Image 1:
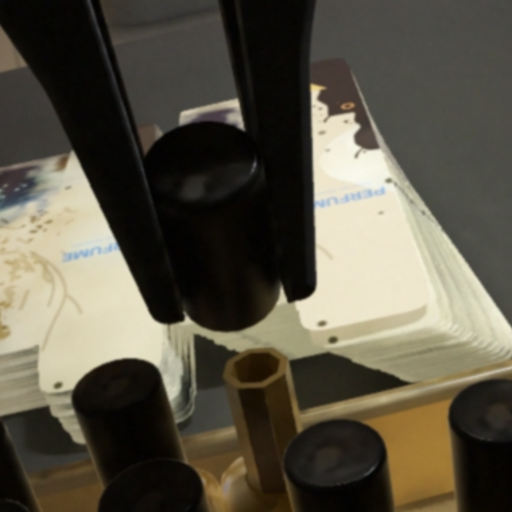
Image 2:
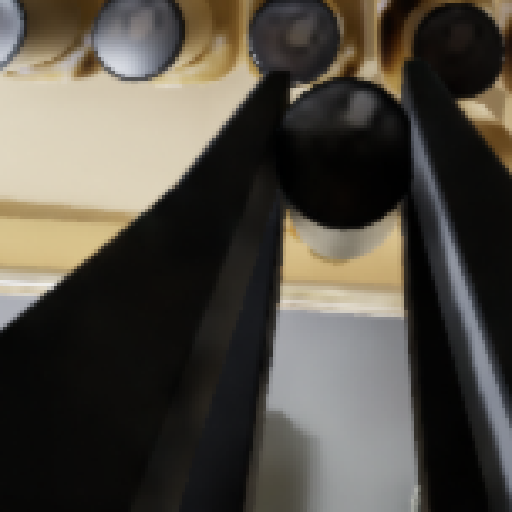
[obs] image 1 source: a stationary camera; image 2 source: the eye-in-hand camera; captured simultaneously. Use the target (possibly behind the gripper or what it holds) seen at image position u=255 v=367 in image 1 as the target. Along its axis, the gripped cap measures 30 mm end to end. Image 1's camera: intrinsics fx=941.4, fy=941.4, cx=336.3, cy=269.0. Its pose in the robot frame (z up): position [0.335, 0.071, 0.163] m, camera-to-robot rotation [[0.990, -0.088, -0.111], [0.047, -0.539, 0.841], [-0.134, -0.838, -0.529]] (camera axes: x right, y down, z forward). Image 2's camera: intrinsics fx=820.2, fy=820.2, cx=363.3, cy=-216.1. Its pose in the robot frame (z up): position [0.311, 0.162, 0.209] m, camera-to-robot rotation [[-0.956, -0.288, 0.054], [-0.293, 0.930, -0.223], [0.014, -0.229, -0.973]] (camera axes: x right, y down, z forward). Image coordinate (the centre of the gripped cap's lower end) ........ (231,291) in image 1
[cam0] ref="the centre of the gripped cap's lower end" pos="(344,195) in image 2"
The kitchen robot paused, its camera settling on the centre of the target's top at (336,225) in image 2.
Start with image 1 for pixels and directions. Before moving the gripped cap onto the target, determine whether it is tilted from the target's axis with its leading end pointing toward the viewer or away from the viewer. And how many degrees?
away, 22.3 degrees
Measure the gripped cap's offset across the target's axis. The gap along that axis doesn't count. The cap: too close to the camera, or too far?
Too close
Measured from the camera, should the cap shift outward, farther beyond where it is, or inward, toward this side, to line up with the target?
Outward
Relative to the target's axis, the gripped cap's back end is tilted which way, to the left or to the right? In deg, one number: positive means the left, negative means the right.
-0.1
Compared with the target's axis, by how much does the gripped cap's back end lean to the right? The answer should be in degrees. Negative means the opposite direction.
+0.1
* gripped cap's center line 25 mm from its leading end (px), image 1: (205,184)
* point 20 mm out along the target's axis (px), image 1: (233,271)
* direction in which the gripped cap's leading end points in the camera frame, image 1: [0.04, 0.59, 0.81]
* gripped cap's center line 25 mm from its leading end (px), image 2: (345,156)
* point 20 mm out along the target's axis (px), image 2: (333,268)
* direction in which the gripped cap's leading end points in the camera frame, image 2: [-0.02, 0.58, 0.81]
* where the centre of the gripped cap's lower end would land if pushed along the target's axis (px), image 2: (345,159)
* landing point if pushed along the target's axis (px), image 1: (257,403)
